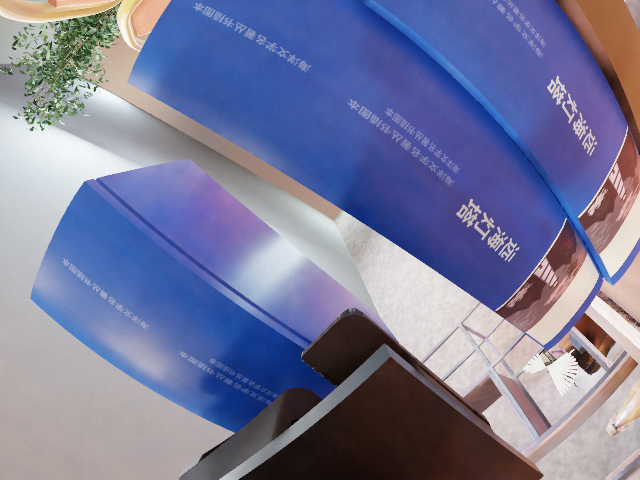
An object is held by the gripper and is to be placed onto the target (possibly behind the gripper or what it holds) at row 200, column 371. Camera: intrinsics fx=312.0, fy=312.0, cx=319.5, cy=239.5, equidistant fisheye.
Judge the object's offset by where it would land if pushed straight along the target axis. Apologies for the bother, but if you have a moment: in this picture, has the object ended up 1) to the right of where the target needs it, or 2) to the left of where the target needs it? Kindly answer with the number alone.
1
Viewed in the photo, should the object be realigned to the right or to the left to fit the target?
Left
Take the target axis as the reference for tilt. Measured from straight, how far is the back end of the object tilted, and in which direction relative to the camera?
12.2°, toward the camera
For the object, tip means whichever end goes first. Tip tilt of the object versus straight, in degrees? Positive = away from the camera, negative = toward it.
+12.2°
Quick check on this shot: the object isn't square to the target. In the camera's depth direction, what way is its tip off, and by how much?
Away from the camera, 12.2°
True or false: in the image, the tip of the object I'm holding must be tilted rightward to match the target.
False
